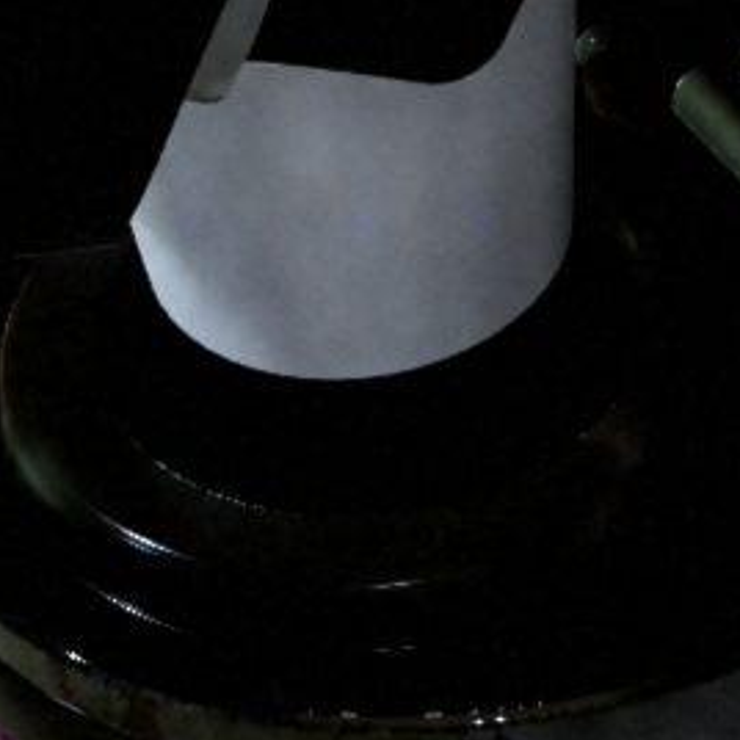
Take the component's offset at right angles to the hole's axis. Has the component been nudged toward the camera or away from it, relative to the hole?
Away from it
